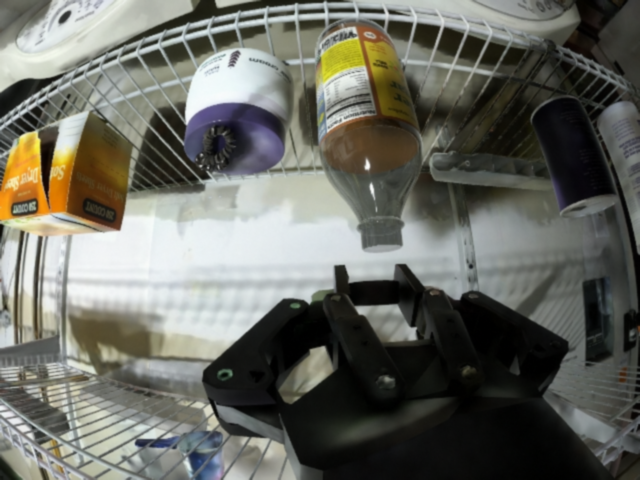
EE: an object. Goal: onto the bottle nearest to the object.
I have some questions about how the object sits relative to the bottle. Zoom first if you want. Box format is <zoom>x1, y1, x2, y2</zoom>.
<zoom>300, 210, 420, 330</zoom>
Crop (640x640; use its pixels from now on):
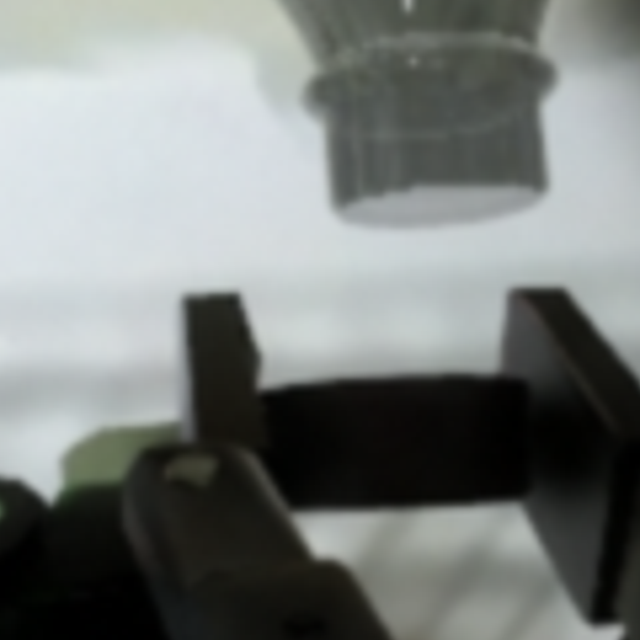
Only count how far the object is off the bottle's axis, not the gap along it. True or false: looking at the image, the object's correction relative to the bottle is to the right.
True
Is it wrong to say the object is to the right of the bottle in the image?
Yes
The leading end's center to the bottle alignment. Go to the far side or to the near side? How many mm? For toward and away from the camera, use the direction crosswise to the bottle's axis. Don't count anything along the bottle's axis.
Unclear from this view: probably between 9 mm to the near side and 4 mm to the far side. A closer look or another angle would help.
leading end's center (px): (389, 389)
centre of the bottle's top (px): (439, 209)
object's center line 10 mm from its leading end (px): (393, 482)
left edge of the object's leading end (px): (250, 396)
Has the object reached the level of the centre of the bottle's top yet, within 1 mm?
no
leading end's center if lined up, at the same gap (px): (450, 387)
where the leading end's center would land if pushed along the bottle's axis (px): (379, 210)
